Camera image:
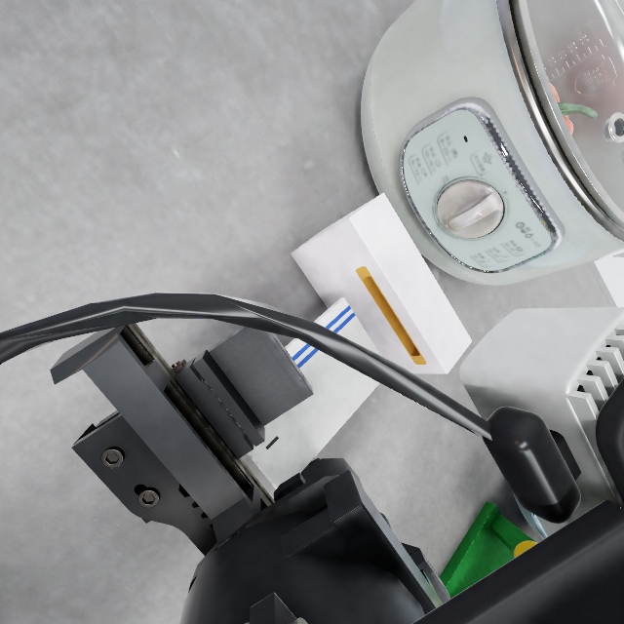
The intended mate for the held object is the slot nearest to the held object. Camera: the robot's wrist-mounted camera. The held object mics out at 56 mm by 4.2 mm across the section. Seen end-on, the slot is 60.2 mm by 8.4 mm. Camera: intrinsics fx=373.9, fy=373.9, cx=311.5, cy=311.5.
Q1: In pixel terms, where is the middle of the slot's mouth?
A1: (391, 317)
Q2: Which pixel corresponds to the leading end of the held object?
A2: (366, 334)
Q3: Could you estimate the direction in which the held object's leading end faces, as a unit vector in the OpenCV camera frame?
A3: [0.67, -0.58, 0.47]
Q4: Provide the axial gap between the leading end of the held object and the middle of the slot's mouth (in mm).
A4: 17.8
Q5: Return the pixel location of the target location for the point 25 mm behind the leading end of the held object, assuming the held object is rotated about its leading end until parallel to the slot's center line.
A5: (340, 360)
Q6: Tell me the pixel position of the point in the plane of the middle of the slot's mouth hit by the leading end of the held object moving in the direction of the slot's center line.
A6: (383, 317)
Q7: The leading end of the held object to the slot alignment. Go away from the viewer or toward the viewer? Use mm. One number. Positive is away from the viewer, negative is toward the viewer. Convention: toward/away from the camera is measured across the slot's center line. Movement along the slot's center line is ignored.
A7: -5.9
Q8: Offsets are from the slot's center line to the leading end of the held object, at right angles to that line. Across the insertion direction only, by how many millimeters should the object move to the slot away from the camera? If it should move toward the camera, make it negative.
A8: -5.9 mm
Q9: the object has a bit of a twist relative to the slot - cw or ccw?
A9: cw
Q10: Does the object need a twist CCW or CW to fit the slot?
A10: It needs a 2.0° twist CCW.
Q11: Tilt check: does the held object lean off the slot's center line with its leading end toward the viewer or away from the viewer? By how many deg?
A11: 1.0° toward
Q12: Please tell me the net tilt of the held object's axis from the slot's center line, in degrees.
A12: 1.0
